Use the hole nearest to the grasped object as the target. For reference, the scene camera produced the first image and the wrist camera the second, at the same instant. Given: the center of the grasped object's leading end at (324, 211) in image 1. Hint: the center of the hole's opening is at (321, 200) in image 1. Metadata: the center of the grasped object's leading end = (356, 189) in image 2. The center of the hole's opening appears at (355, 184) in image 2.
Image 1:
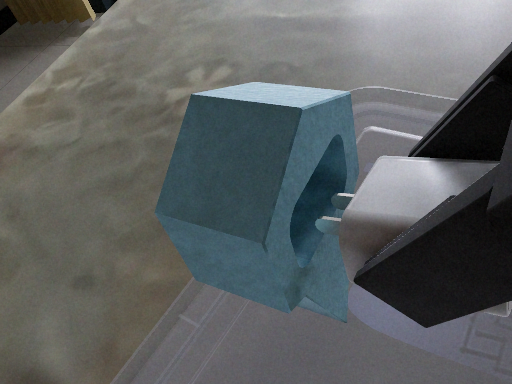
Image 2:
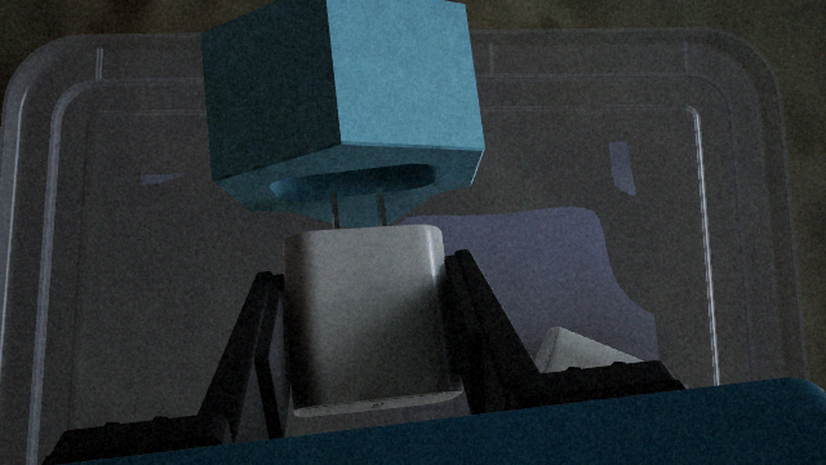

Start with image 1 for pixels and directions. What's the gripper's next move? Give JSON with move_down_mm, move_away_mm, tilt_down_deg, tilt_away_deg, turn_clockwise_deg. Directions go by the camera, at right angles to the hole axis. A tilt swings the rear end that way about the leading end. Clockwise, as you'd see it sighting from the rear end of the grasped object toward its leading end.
{"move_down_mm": -3.6, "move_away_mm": -4.3, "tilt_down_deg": 5, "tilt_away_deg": 7, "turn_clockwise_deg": -10}

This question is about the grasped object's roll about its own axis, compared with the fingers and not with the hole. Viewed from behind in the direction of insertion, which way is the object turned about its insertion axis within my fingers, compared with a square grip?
Clockwise
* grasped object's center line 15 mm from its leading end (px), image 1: (366, 217)
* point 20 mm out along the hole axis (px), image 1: (381, 213)
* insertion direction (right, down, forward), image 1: [-0.86, -0.20, 0.47]
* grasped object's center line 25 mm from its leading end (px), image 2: (364, 276)
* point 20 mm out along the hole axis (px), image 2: (363, 257)
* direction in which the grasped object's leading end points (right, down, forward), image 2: [-0.12, -0.94, 0.31]
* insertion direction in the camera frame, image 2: [-0.12, -0.98, 0.16]
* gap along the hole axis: 0 mm
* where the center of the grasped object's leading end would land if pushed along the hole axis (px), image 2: (355, 188)
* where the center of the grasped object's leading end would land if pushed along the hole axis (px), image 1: (323, 211)
